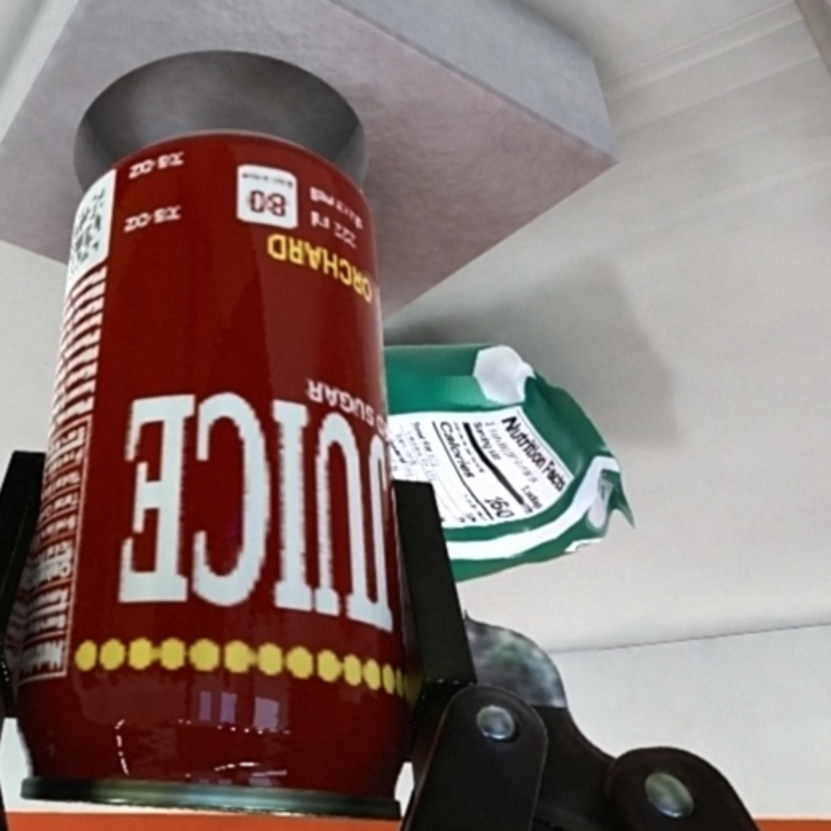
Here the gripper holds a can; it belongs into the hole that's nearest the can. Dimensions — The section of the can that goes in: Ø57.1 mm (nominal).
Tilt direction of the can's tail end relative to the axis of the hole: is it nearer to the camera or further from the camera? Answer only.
further
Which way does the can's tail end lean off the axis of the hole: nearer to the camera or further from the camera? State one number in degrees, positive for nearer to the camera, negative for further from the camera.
-3
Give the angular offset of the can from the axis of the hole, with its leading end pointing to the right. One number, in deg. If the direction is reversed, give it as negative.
-1
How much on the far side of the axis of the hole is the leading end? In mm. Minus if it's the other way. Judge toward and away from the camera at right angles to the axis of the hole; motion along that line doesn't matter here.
1.2
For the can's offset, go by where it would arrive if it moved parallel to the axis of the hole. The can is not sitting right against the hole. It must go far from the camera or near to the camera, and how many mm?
Near to the camera, by 1.2 mm.
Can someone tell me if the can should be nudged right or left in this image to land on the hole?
It should be nudged left.
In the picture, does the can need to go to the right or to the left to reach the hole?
It needs to go to the left.
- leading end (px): (222, 213)
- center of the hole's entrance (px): (218, 170)
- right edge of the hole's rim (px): (366, 174)
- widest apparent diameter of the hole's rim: 295 px
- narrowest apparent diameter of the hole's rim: 209 px
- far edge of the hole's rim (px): (215, 259)
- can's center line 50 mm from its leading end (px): (217, 450)
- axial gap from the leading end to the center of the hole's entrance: 10.3 mm
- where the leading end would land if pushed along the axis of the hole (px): (224, 174)
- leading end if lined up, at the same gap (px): (216, 209)
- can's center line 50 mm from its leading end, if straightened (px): (213, 443)
